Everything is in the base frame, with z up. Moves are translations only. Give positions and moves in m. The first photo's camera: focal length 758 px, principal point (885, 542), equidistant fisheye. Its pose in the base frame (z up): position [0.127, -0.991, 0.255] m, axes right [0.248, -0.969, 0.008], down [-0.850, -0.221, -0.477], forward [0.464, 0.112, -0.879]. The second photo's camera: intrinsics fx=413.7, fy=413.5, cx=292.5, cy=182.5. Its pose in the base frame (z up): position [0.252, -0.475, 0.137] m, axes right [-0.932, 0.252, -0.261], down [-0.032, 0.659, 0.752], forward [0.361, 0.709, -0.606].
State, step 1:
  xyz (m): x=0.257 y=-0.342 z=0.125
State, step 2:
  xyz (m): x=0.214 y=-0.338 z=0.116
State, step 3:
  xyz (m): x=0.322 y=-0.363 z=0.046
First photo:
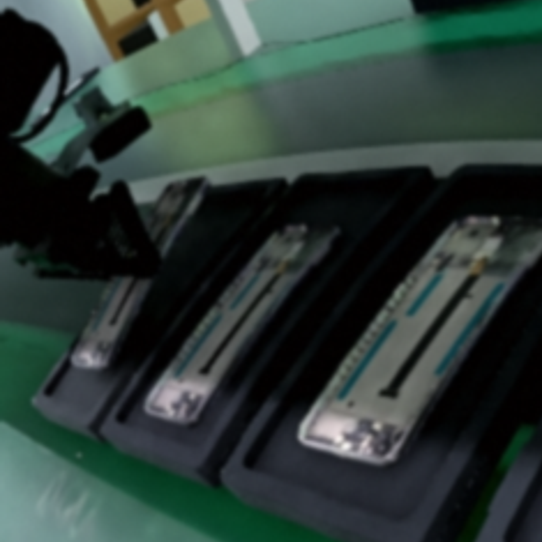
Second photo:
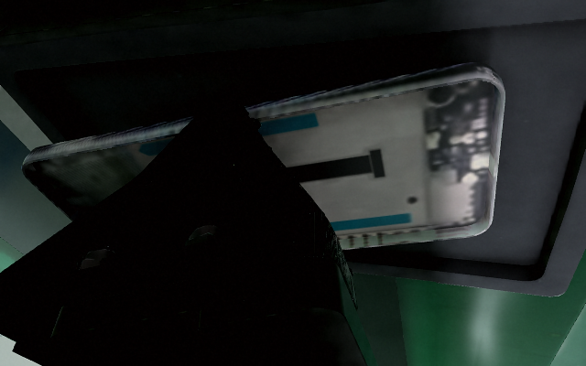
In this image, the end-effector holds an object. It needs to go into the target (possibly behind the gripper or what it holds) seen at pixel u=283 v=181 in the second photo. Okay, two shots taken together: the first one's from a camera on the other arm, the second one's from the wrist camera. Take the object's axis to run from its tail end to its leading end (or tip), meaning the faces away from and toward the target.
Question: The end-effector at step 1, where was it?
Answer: x=0.257 y=-0.342 z=0.125
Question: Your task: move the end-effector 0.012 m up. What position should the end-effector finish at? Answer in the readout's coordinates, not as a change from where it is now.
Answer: x=0.322 y=-0.363 z=0.058
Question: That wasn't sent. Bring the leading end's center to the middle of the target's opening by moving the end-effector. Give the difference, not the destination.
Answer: x=0.004 y=0.023 z=-0.022
